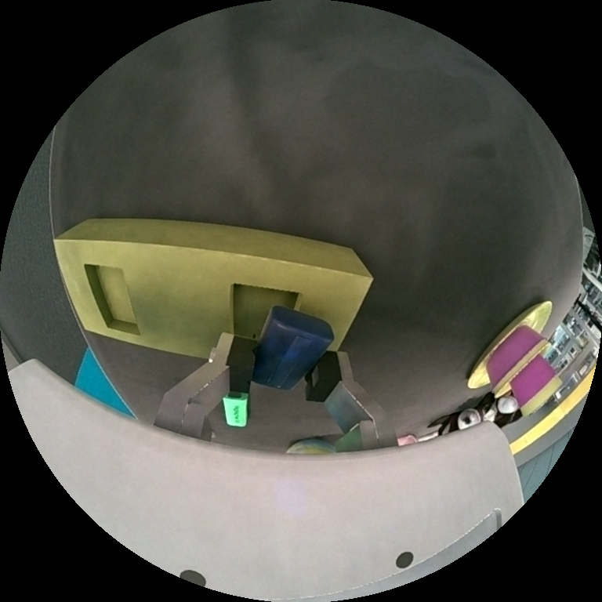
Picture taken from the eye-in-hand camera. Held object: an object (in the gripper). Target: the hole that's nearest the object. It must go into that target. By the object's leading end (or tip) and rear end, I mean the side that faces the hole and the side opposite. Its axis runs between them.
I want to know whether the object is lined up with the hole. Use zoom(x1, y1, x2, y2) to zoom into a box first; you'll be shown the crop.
zoom(180, 190, 400, 410)
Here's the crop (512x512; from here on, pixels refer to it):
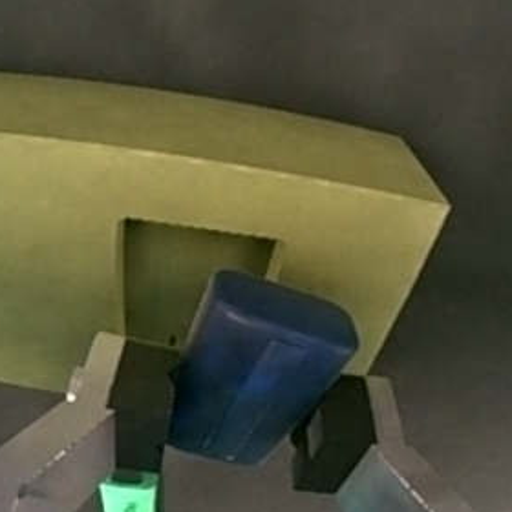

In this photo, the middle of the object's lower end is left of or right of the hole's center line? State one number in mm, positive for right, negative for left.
10.9

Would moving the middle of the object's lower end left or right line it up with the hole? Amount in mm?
left, 10.9 mm

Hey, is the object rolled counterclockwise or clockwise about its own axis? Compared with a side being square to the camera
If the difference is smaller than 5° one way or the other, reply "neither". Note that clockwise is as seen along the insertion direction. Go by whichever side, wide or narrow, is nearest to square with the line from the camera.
clockwise

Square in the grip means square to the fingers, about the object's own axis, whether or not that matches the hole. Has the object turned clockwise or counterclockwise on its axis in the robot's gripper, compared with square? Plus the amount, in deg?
clockwise, 9°

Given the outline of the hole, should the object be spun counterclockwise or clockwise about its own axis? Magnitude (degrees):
counterclockwise, 11°

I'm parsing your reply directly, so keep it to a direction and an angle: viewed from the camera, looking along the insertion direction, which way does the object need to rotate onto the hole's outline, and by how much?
counterclockwise 11°

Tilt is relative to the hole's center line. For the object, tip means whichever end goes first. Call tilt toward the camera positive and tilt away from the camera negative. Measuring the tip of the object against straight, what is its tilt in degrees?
-4°

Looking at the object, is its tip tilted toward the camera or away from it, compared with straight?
away

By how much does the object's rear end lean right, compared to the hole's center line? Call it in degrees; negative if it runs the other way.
-4

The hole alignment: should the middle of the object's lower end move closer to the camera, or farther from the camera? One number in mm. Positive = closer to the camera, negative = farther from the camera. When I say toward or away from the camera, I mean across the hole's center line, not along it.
3.9

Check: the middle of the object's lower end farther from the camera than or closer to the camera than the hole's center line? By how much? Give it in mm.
farther, 3.9 mm

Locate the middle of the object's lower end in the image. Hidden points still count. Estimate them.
x=245, y=356

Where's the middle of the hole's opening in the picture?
x=188, y=319

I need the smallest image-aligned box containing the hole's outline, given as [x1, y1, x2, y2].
[113, 215, 288, 393]

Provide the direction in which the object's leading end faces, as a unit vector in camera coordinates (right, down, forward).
[-0.03, -0.54, 0.84]

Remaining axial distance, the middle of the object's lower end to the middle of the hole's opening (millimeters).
5.6 mm
